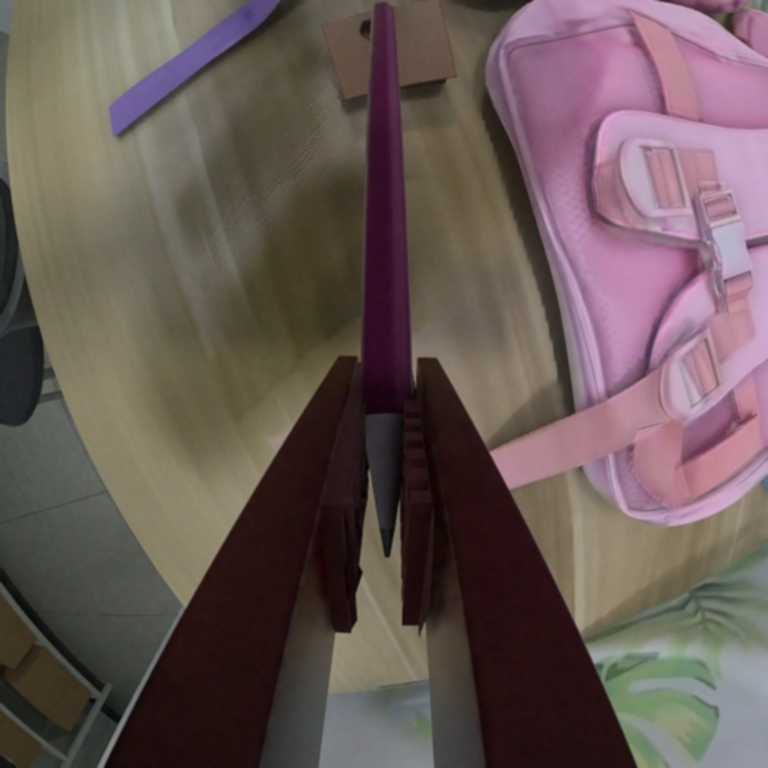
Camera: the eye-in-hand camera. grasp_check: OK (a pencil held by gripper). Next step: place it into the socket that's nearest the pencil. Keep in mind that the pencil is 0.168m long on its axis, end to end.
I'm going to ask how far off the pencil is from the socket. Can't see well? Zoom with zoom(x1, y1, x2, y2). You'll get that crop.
zoom(330, 0, 430, 100)
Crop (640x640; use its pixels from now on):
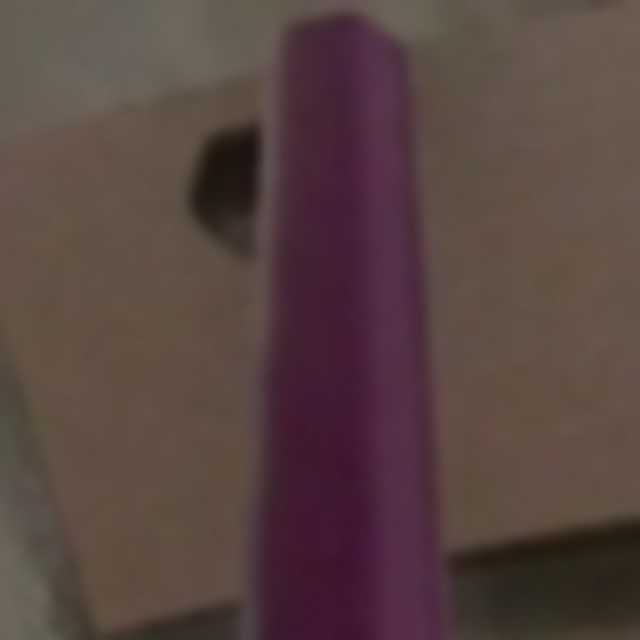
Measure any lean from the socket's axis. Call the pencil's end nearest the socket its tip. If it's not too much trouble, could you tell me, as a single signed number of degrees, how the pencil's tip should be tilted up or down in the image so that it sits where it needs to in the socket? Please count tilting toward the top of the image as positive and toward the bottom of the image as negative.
-26°
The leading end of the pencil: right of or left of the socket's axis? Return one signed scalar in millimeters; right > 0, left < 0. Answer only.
4.3
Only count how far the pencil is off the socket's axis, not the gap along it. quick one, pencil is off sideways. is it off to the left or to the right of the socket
to the right
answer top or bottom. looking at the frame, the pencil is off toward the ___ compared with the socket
top
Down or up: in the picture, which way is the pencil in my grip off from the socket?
up
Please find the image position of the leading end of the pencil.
(336, 65)
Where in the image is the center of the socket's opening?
(264, 188)
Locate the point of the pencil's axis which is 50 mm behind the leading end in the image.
(341, 425)
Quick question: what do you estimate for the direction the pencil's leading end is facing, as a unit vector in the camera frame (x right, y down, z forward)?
[-0.01, -0.97, 0.26]
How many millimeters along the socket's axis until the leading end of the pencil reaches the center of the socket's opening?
Can't tell exactly when looking along the axis: probably 0 to 18 mm. A side view would help.
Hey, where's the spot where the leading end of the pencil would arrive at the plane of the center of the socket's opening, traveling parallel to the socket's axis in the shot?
(333, 83)
